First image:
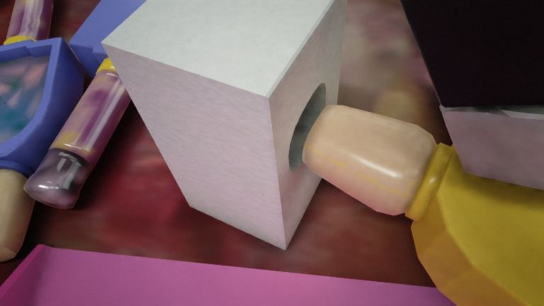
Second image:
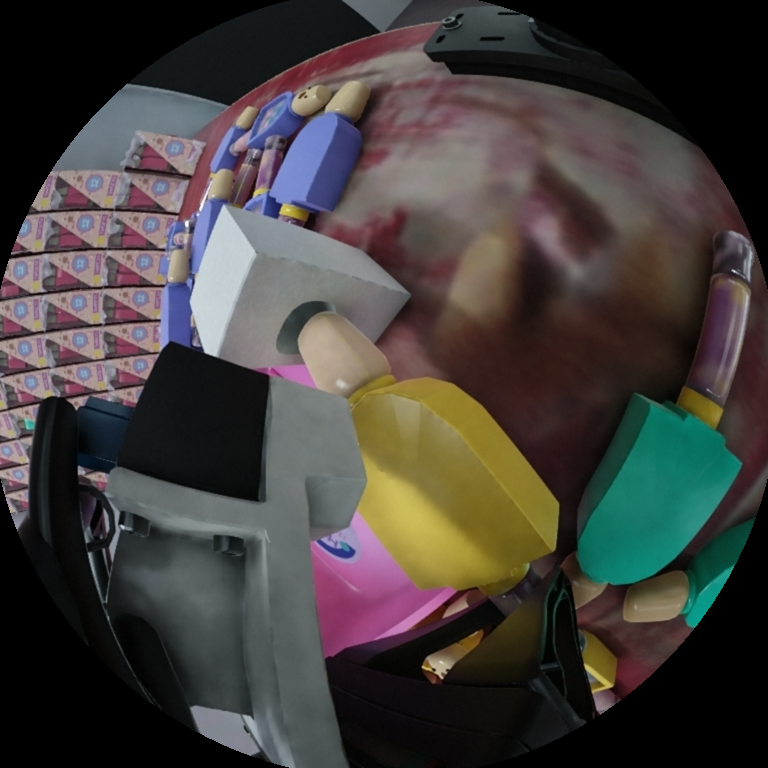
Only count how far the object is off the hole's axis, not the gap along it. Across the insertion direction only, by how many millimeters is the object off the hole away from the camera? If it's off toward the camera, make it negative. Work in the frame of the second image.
+2.2 mm
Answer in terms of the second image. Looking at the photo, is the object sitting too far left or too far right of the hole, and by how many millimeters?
Too far right, 4.0 mm
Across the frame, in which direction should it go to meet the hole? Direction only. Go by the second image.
left
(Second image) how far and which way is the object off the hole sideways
4.0 mm right
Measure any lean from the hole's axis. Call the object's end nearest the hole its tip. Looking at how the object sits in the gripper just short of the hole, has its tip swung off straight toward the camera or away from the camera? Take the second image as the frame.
Its tip has swung 4.1° toward the camera.
